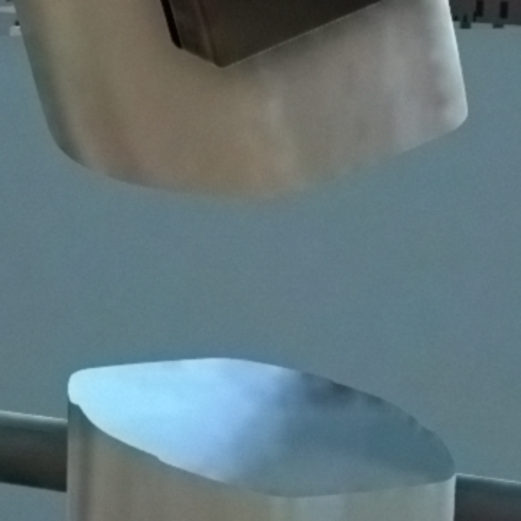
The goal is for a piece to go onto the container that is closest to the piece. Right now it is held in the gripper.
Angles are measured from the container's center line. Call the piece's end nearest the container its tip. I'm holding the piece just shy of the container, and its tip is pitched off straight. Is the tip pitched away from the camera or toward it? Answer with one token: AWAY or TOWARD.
AWAY
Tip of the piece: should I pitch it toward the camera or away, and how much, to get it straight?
Toward, 13°
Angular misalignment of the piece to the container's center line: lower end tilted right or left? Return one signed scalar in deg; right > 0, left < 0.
14
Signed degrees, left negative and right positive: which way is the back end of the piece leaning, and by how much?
-14°
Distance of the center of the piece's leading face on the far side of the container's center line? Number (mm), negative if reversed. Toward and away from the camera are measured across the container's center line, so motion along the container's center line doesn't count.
9.5
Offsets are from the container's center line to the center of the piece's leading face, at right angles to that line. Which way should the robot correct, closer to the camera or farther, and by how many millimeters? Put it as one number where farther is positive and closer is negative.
-9.5 mm
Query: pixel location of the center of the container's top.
(250, 415)
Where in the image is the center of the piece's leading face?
(245, 102)
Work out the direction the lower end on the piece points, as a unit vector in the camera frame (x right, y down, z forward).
[0.23, 0.91, 0.36]
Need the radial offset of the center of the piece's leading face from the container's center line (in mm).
9.5
